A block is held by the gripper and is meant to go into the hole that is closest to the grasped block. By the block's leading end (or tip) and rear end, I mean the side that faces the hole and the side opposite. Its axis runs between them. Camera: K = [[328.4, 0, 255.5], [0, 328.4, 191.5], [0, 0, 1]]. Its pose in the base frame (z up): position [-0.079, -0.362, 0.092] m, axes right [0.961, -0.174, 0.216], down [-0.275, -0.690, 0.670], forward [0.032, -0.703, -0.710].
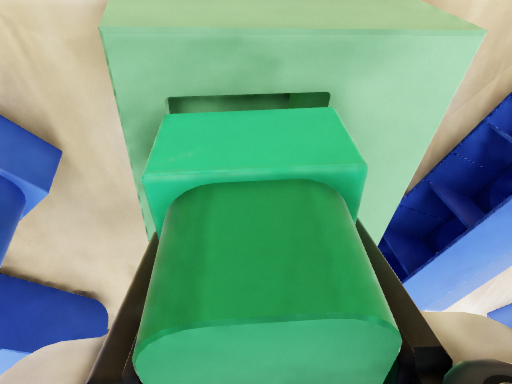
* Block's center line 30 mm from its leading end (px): [263, 363]
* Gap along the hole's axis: 9.8 mm
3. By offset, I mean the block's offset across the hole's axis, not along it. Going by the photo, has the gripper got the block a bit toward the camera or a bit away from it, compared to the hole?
A bit toward the camera, 1.8 mm.
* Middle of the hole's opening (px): [244, 210]
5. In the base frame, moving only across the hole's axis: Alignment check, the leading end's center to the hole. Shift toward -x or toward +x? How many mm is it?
-x, 0.9 mm
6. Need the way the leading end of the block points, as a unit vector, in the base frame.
[0.14, -0.11, -0.98]
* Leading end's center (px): [254, 233]
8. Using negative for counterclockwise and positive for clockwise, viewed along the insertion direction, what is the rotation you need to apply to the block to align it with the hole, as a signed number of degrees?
+5°
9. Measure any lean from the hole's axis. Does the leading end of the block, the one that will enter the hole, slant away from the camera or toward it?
away
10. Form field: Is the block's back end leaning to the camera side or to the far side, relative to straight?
The back end leans 6° to the camera side.
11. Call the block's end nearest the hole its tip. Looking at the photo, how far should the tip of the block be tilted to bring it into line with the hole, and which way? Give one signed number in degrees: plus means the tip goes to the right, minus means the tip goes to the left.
-8°
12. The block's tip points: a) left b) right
b
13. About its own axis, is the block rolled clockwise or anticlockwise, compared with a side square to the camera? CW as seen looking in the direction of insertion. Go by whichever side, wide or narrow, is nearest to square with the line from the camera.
Clockwise
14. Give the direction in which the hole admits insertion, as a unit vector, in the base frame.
[0.00, 0.00, -1.00]
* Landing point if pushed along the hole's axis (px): [246, 205]
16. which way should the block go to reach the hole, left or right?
left
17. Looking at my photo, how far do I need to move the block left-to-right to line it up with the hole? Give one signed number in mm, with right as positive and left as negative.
-0.8 mm
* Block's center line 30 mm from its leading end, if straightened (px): [290, 365]
